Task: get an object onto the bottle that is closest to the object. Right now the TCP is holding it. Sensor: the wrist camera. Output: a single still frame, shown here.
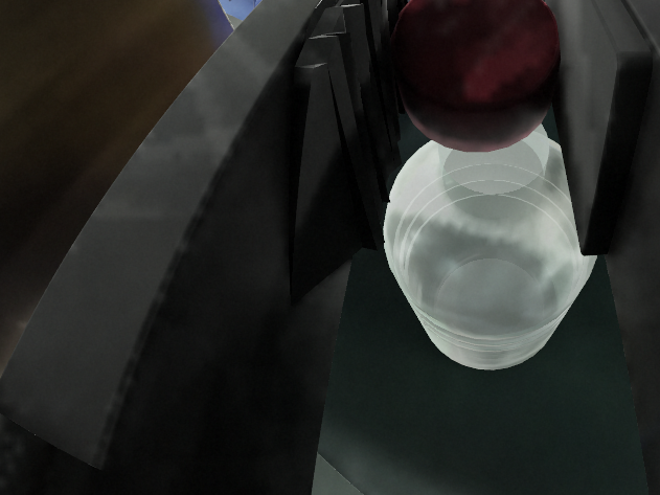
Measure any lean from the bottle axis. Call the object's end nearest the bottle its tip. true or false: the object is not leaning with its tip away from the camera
false
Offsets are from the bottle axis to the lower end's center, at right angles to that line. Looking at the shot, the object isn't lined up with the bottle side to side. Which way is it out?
Left
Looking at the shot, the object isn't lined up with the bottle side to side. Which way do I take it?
Right
